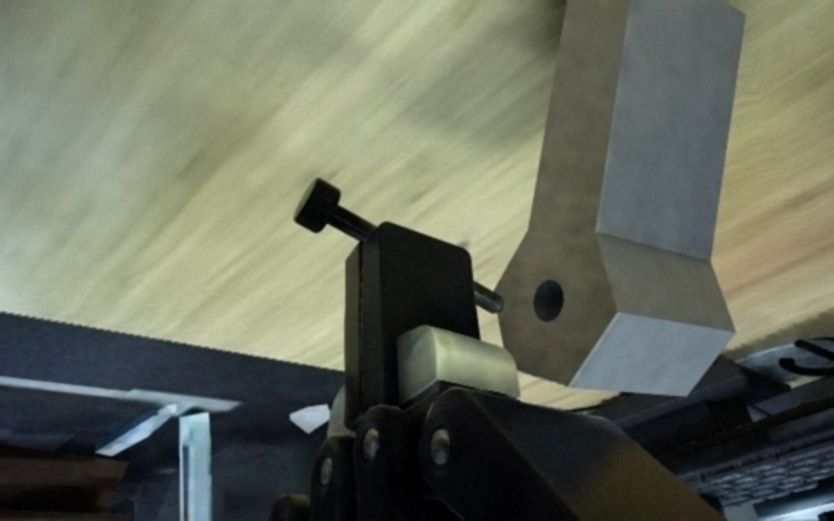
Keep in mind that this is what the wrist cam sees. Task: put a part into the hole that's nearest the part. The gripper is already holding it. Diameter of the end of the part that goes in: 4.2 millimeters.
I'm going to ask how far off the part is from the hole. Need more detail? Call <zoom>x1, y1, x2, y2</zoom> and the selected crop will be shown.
<zoom>450, 220, 590, 360</zoom>
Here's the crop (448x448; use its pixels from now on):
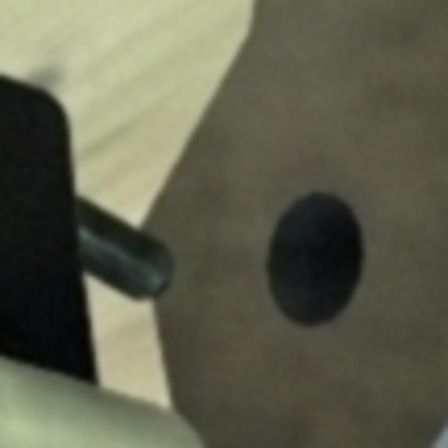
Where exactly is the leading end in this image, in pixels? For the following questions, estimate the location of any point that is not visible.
(160, 278)
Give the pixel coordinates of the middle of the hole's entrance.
(314, 259)
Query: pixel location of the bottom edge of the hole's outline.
(303, 326)
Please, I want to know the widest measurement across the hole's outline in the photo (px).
136 px
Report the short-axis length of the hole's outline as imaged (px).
95 px
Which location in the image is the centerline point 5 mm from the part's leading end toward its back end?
(100, 244)
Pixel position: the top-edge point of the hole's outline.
(324, 191)
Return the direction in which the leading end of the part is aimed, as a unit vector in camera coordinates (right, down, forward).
[0.83, 0.46, 0.32]
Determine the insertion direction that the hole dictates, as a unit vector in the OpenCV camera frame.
[0.83, 0.16, 0.54]
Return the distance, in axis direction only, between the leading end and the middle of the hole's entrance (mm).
11.4 mm
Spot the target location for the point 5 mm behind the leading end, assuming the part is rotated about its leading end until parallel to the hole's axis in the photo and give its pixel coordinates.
(102, 269)
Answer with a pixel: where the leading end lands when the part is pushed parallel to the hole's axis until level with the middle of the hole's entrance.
(285, 297)
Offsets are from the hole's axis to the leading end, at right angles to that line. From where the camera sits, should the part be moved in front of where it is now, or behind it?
in front
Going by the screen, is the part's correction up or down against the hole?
The correction is up on the screen.
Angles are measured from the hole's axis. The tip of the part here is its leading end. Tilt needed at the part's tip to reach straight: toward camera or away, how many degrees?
Away, 12.2°
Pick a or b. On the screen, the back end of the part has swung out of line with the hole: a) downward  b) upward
b
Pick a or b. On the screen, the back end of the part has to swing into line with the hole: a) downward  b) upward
a
